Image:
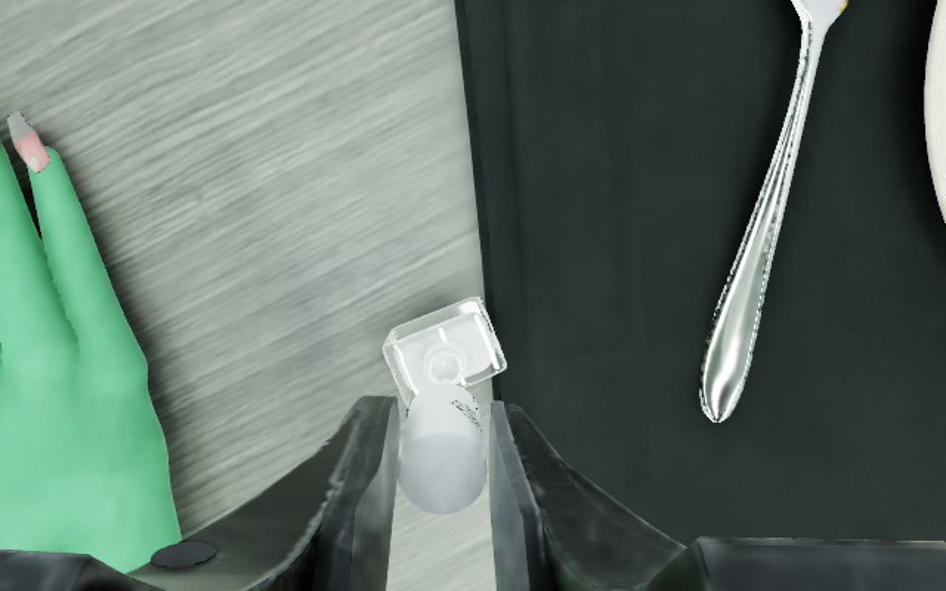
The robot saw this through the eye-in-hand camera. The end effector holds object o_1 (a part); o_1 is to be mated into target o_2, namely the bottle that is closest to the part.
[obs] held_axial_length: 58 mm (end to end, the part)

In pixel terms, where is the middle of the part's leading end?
(444, 383)

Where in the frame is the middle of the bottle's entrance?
(445, 369)

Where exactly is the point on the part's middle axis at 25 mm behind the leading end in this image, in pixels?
(444, 414)

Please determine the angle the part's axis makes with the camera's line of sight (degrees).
16.1°

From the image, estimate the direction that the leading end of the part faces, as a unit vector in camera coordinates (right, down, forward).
[-0.03, -0.15, 0.99]

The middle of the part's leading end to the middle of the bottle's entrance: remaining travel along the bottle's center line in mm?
Unclear when looking along the axis: roughly 0 to 11 mm. A look from the side would help.

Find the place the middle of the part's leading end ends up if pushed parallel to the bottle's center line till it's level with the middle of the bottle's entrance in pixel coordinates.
(444, 376)

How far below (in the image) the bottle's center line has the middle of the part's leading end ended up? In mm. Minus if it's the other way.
+2

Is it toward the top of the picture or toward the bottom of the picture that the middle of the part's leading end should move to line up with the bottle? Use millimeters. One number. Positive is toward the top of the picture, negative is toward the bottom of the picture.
+2

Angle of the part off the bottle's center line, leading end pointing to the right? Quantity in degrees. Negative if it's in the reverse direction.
+0.7
